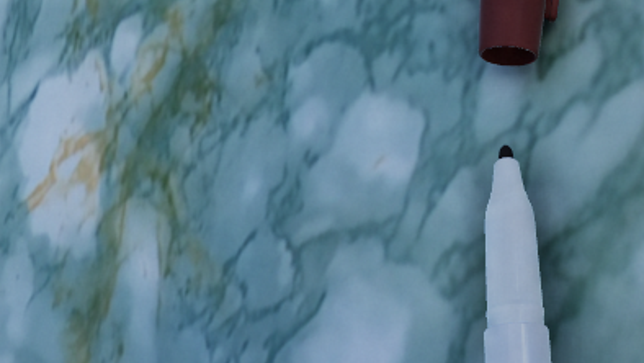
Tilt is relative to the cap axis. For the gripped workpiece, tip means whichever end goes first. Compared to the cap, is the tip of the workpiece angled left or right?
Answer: Left.

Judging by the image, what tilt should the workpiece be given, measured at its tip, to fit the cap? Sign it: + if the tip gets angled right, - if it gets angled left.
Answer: 7°

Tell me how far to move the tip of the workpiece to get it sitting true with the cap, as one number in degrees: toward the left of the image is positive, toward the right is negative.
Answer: -7°

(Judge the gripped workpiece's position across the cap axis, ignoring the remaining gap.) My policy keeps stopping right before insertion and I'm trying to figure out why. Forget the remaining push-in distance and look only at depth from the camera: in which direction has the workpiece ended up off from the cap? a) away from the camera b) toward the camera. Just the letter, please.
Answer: b

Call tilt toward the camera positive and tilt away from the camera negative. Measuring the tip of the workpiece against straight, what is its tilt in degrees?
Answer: -18°

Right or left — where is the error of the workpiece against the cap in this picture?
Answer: Right

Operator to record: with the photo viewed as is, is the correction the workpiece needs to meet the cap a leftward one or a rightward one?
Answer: Leftward
